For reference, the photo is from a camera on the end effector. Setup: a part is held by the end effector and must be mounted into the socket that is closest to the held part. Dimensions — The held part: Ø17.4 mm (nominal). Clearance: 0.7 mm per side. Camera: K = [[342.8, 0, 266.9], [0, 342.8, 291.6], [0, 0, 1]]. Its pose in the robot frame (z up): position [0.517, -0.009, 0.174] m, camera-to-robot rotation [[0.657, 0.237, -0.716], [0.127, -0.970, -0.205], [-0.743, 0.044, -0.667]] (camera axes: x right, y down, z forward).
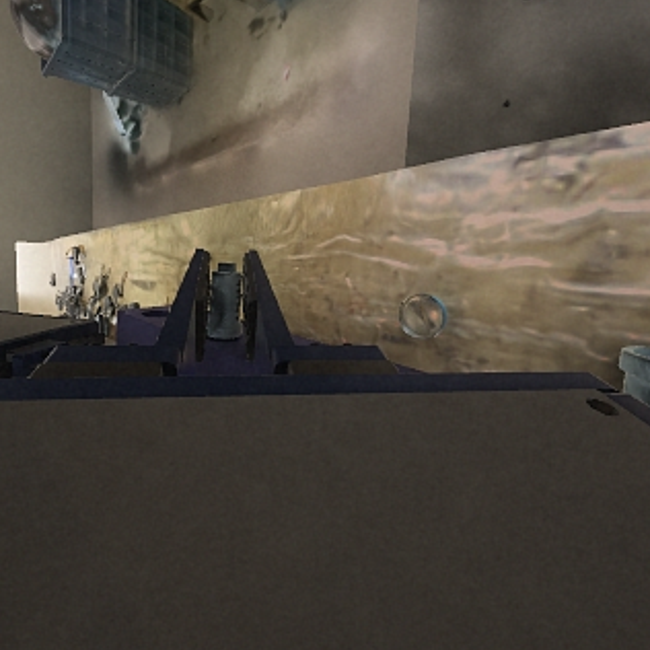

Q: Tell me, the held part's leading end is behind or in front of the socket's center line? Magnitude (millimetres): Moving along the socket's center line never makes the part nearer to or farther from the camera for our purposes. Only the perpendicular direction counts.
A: Unclear from this view: somewhere between 14.0 mm in front and 2.0 mm behind. A closer look or another angle would help.
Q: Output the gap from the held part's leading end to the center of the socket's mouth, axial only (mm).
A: 2.7 mm
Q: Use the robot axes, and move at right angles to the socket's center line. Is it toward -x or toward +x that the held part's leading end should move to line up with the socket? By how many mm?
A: -x, 2.8 mm
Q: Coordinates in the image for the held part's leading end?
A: (223, 333)
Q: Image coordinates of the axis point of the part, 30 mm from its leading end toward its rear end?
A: (227, 270)
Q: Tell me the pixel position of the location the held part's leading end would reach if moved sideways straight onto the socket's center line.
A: (223, 331)
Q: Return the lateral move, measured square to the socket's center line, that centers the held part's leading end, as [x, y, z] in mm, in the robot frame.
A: [-2.8, -0.2, -1.9]
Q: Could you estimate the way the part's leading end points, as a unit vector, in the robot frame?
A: [0.06, -1.00, -0.02]
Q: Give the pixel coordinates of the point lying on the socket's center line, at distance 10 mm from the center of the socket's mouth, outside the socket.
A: (224, 316)
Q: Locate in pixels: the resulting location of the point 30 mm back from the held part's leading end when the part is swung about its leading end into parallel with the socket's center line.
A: (226, 270)
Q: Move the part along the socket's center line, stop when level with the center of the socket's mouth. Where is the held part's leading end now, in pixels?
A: (223, 338)
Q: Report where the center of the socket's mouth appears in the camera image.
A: (223, 336)
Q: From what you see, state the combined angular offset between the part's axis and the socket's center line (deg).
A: 2°
